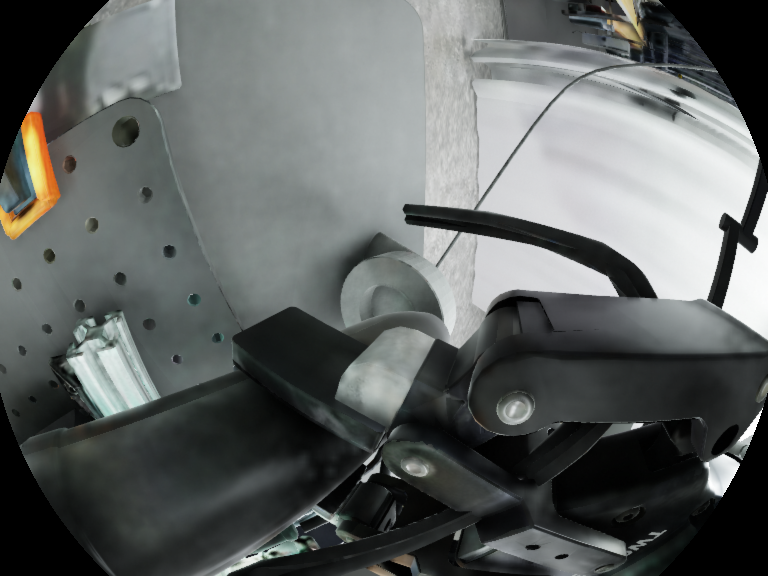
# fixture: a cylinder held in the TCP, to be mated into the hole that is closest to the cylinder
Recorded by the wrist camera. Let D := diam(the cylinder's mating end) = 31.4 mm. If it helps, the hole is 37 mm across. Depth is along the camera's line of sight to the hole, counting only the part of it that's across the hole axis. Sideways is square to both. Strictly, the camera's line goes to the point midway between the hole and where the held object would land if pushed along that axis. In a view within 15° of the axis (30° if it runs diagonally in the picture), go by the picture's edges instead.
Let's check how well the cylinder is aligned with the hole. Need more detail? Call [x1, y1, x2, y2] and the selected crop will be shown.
[240, 196, 620, 576]
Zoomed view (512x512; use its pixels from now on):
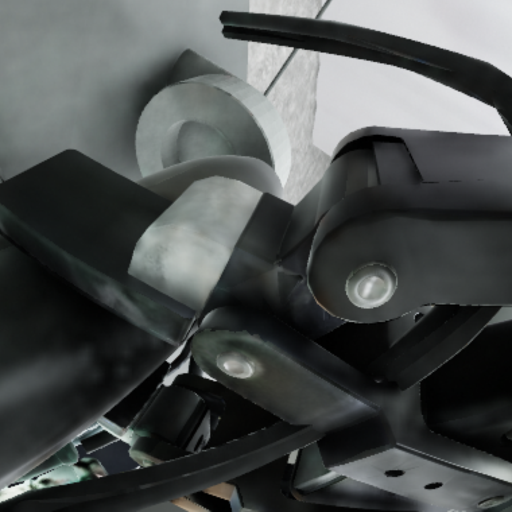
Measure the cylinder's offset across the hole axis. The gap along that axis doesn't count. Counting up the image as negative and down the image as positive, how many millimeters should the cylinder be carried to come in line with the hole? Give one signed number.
-21.2 mm
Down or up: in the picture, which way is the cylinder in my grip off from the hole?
down
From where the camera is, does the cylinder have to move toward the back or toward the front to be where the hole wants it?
back
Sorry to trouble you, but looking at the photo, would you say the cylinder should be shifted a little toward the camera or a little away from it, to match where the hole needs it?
away
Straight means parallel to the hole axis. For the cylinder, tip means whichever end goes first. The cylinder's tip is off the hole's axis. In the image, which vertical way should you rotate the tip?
Up
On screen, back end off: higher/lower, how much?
Higher, 5°
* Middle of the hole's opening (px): [197, 163]
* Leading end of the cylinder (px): [252, 189]
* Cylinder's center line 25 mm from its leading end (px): [217, 214]
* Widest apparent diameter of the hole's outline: 91 px
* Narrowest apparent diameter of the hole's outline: 70 px
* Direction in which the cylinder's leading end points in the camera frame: [0.55, -0.16, 0.82]
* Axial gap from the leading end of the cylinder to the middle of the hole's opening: 6.0 mm
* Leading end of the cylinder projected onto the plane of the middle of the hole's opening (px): [258, 183]
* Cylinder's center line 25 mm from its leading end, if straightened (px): [219, 222]
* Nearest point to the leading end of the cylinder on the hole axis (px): [189, 168]
